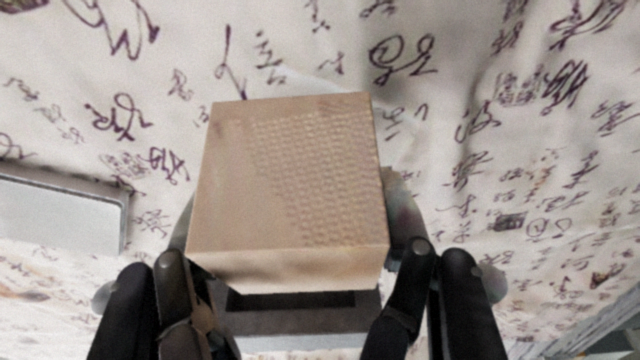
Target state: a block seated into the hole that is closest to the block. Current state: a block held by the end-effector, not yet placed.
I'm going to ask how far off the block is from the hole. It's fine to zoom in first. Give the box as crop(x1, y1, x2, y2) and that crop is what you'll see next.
crop(130, 10, 480, 360)
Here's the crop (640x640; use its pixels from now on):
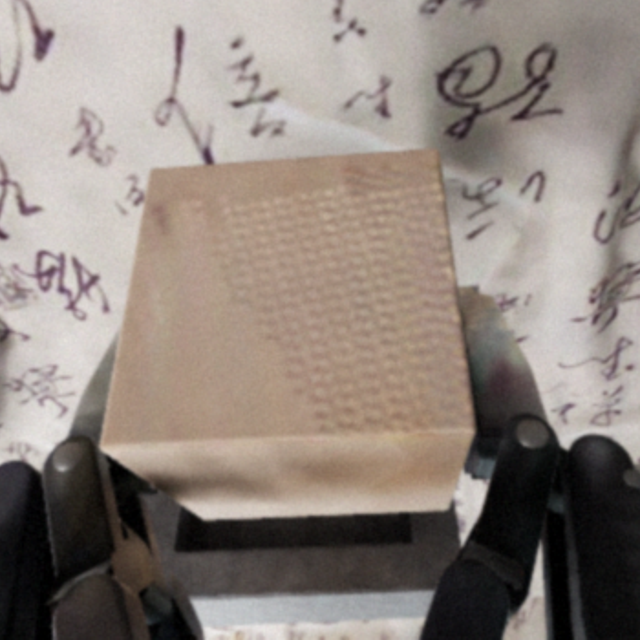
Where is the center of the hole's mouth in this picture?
[297, 440]
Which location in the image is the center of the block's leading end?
[324, 399]
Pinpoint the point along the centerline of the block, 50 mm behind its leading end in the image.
[296, 305]
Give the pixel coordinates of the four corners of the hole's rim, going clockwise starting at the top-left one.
[203, 359], [395, 351], [416, 542], [173, 552]
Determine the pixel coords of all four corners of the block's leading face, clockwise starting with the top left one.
[221, 308], [427, 296], [449, 511], [202, 520]
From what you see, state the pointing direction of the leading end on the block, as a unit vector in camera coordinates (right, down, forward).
[0.07, 0.49, 0.87]
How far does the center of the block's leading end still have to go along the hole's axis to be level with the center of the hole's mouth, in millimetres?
18.4 mm
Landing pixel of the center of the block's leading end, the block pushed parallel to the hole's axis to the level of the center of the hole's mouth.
[327, 435]
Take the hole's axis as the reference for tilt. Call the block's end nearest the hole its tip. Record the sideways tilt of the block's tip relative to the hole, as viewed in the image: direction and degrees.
Right, 5°
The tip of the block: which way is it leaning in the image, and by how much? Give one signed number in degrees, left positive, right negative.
-5°
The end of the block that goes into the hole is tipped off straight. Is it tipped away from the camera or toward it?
away
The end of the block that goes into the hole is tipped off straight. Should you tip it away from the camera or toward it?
toward
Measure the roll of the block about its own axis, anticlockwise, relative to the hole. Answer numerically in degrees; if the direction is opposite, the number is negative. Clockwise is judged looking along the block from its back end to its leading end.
-1
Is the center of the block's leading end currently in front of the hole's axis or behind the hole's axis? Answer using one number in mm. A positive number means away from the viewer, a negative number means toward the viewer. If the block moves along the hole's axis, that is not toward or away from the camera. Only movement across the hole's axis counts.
0.4
